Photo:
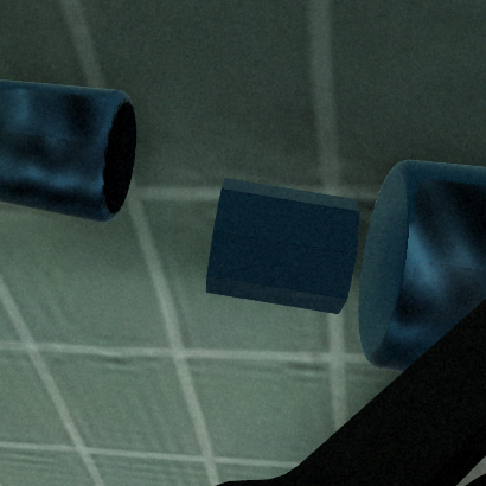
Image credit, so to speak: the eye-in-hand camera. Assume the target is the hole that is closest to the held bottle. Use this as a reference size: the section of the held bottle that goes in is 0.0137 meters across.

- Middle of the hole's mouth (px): [121, 158]
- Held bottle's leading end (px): [215, 234]
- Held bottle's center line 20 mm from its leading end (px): [371, 259]
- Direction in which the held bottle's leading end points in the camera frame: [-0.99, -0.16, 0.00]
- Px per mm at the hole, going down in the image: 7.0
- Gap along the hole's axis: 16.1 mm
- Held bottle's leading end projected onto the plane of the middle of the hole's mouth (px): [91, 215]
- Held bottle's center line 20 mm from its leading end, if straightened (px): [373, 258]

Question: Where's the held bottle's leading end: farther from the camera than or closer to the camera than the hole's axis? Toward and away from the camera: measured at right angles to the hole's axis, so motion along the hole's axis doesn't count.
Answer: Closer

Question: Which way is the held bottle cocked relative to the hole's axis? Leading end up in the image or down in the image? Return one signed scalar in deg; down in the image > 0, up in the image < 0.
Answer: -0.4

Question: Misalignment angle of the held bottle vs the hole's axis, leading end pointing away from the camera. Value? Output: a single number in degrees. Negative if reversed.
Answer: -2.9

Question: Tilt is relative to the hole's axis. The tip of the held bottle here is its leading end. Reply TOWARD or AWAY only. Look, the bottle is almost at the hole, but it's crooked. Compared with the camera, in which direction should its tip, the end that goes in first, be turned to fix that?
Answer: AWAY
